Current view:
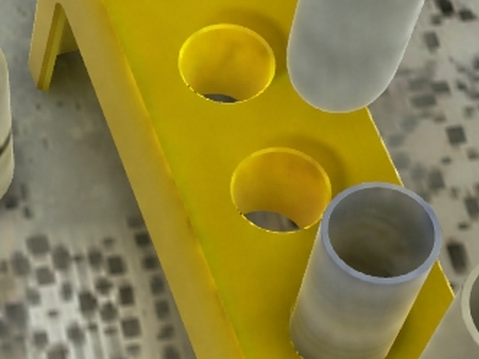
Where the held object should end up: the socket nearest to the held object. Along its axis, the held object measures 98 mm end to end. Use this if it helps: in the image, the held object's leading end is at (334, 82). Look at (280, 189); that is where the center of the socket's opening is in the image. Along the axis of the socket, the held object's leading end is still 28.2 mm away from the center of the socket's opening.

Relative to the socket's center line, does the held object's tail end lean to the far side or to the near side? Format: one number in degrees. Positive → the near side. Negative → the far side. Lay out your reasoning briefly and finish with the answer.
If it were straight, the held object would be seen about 41° from end-on
It's seen about 42° from end-on
Its tail end leans 42 - 41 = 1° to the far side, so its bottom points to the near side
So: -1
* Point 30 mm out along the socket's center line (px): (316, 64)
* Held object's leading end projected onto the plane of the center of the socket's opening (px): (298, 198)
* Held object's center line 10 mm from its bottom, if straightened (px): (349, 32)
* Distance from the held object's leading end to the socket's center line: 3.3 mm
